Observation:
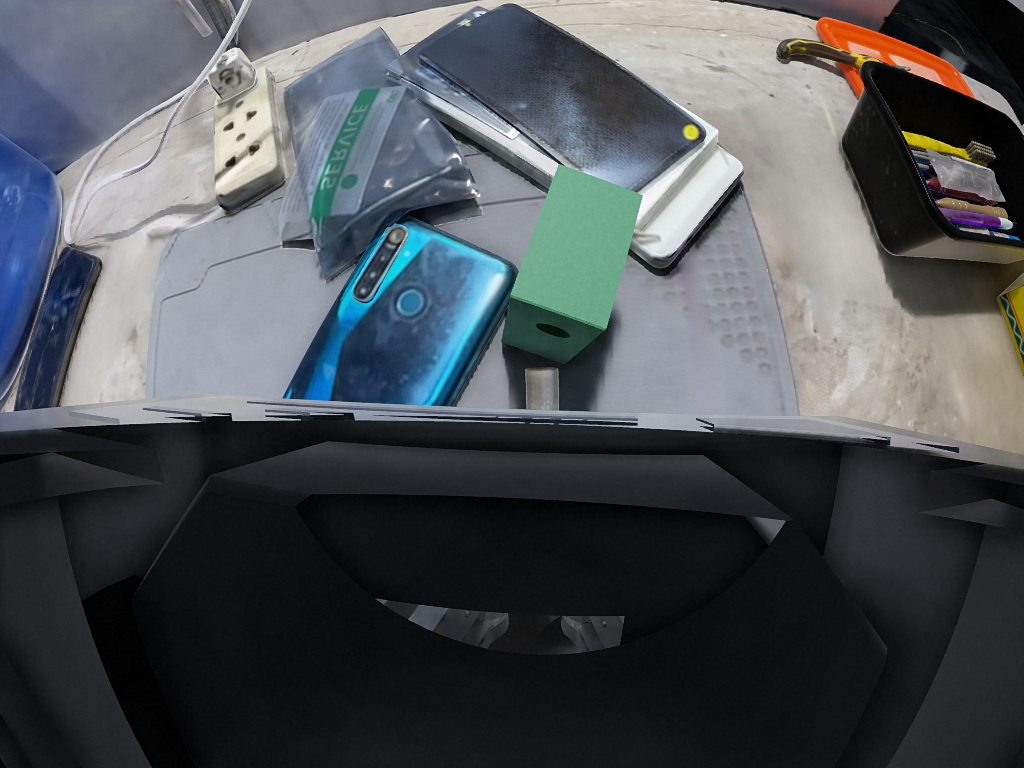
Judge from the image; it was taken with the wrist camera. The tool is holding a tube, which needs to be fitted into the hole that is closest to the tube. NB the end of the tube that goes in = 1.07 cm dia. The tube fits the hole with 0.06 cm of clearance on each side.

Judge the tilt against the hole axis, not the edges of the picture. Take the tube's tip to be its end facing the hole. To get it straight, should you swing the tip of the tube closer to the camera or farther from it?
farther
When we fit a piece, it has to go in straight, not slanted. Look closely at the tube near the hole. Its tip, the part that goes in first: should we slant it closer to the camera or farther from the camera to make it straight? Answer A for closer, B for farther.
B
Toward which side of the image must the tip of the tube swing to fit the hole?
Right
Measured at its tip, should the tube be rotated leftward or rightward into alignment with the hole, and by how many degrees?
Rightward, 19.6°
